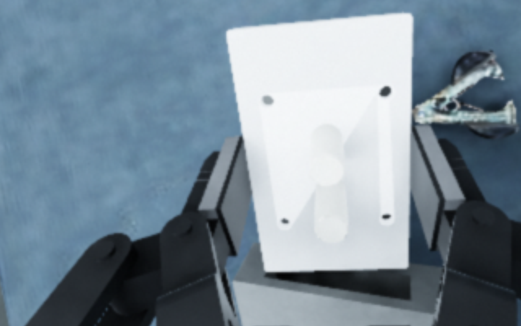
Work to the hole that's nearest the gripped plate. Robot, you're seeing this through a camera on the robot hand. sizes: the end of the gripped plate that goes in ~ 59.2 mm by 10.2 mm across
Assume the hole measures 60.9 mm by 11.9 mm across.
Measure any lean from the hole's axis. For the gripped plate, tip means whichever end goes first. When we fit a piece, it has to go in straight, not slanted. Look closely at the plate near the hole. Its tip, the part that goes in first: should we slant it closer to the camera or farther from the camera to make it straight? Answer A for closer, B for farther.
B
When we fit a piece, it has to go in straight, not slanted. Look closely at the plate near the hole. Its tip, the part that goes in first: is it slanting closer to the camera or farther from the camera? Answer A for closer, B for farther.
A
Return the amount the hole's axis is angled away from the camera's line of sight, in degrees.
42.1
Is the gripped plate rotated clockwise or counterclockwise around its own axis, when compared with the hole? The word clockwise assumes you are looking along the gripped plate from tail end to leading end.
Counterclockwise
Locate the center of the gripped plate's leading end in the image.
[335, 261]
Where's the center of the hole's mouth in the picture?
[335, 276]
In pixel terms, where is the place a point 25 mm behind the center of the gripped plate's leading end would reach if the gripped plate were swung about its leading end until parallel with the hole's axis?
[331, 214]
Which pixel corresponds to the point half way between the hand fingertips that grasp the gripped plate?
[327, 153]
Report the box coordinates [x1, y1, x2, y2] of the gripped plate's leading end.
[264, 251, 408, 272]
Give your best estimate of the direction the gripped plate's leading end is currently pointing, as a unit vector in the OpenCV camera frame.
[0.09, 0.94, 0.33]
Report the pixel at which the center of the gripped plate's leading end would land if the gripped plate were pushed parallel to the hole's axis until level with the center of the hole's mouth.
[335, 269]
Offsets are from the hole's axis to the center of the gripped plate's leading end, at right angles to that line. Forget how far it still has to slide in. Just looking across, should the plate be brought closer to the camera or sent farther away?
closer
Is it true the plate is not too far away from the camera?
No
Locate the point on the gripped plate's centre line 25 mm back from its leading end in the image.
[331, 212]
